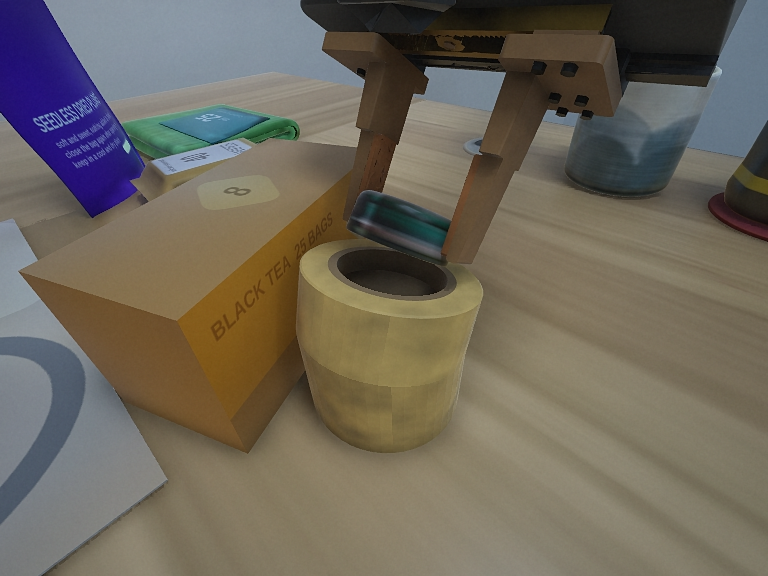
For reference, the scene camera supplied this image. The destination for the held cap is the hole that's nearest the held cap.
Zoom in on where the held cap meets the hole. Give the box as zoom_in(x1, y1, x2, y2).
zoom_in(290, 120, 490, 320)
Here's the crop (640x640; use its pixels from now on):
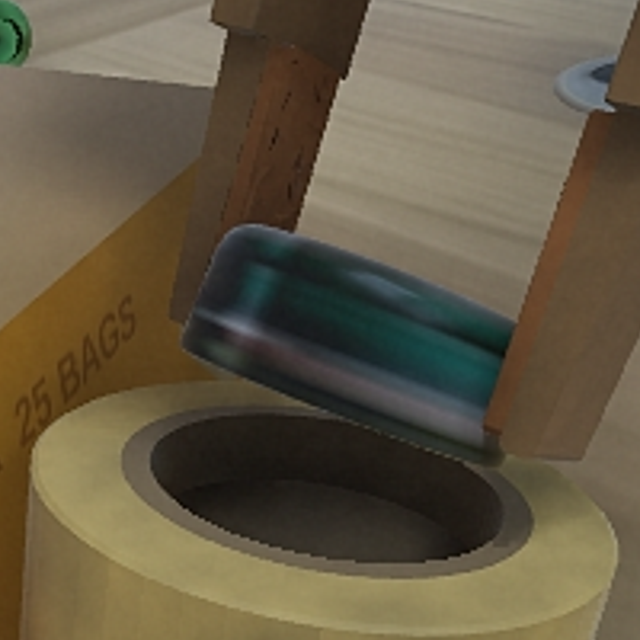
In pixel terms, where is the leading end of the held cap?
[339, 409]
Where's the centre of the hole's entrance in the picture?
[328, 479]
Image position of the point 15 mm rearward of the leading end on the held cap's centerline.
[385, 290]
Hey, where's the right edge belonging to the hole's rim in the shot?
[505, 510]
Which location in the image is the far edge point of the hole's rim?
[339, 420]
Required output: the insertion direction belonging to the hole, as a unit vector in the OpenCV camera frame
[-0.15, 0.89, 0.43]
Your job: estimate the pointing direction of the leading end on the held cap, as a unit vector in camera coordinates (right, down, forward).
[-0.36, 0.92, 0.15]
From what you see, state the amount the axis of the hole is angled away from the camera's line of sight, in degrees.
67.8 degrees
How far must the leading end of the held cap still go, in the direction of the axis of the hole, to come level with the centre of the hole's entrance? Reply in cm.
0.9 cm
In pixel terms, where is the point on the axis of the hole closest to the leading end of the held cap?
[340, 411]
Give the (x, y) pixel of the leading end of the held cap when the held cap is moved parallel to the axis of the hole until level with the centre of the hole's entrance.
[327, 476]
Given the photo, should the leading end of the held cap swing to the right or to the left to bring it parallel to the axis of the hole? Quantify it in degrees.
Right, 11.0 degrees
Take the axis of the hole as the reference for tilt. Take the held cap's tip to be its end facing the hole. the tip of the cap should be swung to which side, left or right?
right
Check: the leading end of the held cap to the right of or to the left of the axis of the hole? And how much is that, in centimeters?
0.0 cm
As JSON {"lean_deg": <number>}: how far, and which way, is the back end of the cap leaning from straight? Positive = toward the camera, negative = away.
{"lean_deg": -16.5}
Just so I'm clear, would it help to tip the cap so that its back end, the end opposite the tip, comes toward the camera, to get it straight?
Yes
